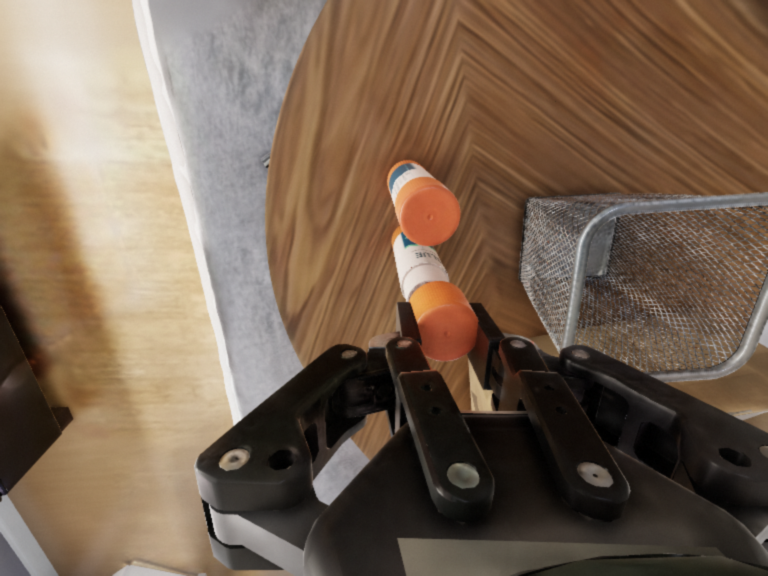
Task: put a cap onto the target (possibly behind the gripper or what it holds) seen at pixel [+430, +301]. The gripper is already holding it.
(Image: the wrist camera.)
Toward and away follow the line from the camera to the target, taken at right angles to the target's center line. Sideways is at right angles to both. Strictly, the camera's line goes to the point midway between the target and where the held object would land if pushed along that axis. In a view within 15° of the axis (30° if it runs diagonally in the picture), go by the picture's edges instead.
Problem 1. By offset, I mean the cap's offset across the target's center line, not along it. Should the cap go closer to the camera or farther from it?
Farther
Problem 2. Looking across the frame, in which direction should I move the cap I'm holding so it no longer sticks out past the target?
To the left.
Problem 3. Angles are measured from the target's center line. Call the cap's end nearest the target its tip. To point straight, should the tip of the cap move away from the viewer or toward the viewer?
toward
